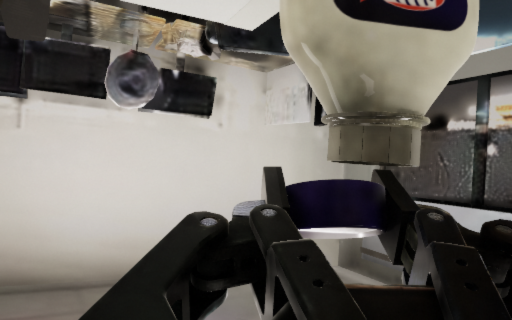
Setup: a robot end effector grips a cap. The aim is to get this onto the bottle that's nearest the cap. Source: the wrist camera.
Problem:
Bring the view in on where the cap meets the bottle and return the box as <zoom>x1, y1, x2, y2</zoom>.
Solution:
<zoom>140, 10, 450, 320</zoom>
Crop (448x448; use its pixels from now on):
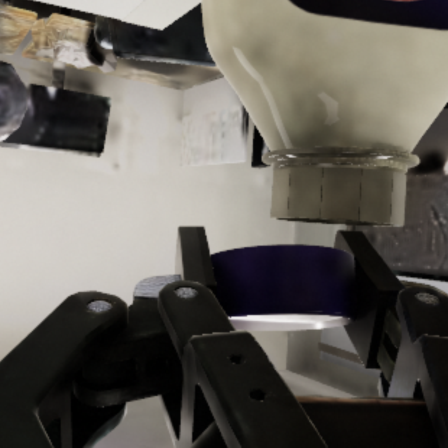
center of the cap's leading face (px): (275, 260)
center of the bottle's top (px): (334, 222)
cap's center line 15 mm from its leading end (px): (277, 316)
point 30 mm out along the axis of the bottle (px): (328, 332)
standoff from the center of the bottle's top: 11.5 mm
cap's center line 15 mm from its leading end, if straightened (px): (271, 315)

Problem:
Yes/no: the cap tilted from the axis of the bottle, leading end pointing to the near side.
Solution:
no

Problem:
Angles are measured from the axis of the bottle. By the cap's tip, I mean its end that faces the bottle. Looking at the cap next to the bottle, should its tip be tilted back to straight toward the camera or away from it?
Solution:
Its tip should be tilted back toward the camera.

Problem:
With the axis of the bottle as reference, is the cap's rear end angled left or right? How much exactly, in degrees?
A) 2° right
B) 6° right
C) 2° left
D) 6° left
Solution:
B

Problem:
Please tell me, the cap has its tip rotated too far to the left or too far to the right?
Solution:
Too far to the left.

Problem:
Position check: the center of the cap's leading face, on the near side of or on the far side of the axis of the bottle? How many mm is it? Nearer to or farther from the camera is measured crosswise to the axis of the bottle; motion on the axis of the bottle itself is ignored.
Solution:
Can't tell exactly from this view: probably between 22.0 mm to the near side and 6.0 mm to the far side. A closer look or another angle would help.
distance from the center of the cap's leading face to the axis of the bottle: 15.9 mm
